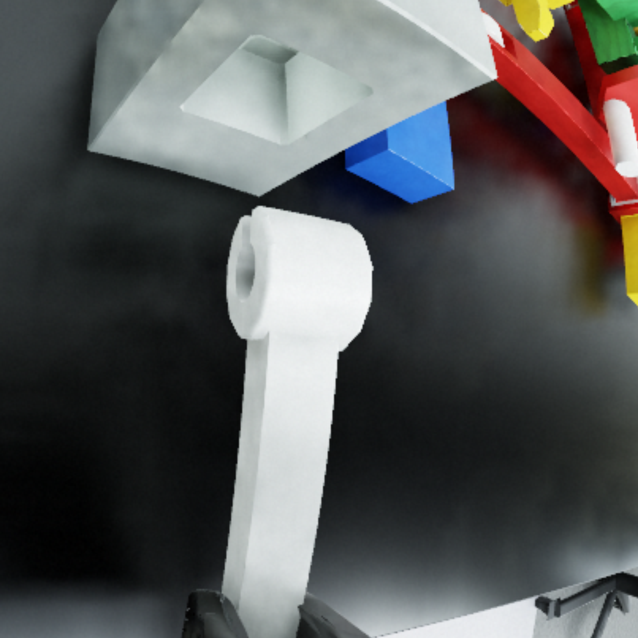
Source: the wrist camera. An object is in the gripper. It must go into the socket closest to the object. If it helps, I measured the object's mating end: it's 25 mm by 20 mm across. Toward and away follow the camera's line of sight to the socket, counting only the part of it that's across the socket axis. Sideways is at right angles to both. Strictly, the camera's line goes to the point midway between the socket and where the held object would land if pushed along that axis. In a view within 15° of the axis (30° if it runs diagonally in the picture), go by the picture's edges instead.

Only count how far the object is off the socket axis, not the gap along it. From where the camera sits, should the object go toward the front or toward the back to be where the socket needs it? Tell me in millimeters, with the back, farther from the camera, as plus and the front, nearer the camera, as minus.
-7.1 mm

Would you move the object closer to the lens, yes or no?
Yes

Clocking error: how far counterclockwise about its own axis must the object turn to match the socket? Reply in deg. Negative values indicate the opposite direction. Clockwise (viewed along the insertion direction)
-13

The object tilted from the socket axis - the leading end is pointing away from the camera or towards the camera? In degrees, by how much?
9° towards

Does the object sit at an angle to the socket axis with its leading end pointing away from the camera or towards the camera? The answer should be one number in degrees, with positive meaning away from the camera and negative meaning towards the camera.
-9

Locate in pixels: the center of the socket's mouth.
(273, 96)

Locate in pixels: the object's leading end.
(296, 219)

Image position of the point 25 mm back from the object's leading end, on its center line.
(291, 346)

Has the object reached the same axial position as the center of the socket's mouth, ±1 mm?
No

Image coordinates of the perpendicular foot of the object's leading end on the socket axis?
(274, 201)

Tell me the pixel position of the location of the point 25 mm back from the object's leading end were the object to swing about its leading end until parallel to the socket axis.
(292, 343)

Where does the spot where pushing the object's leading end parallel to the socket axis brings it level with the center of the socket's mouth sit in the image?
(295, 117)
